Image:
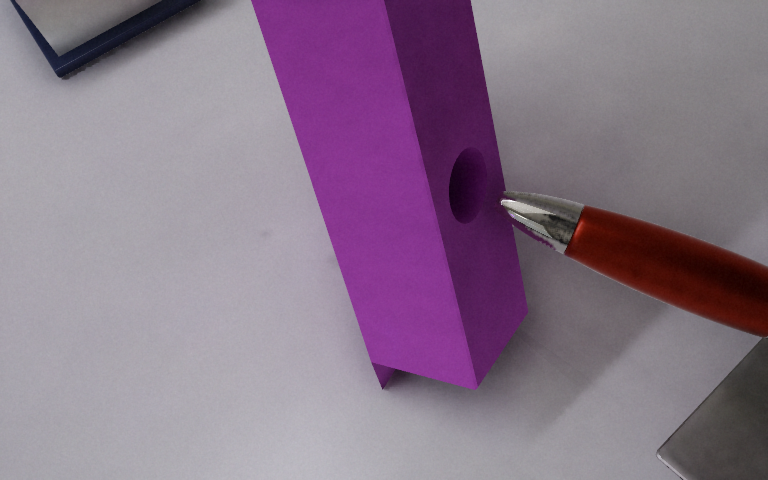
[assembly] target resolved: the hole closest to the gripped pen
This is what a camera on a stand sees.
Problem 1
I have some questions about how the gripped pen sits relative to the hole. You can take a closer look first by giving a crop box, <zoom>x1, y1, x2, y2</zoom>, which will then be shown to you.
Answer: <zoom>330, 0, 710, 380</zoom>
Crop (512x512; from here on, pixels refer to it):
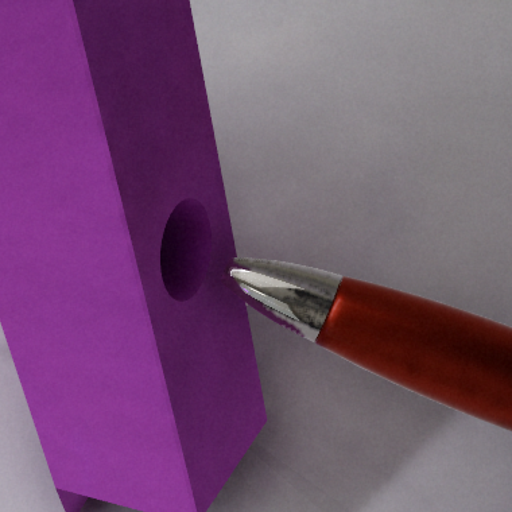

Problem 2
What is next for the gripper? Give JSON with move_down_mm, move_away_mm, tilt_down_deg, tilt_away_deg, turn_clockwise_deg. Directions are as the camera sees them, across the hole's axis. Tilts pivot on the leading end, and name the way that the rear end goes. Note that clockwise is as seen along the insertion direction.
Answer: {"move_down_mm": -2.0, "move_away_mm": -6.2, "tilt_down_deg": -15, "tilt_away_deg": -24, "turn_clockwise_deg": 0}
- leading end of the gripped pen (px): (224, 269)
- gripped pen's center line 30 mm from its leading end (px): (432, 350)
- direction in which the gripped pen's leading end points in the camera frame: [-0.92, -0.37, 0.15]
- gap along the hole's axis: 0.29 cm
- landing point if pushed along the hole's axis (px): (206, 267)
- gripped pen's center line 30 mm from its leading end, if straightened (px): (440, 295)
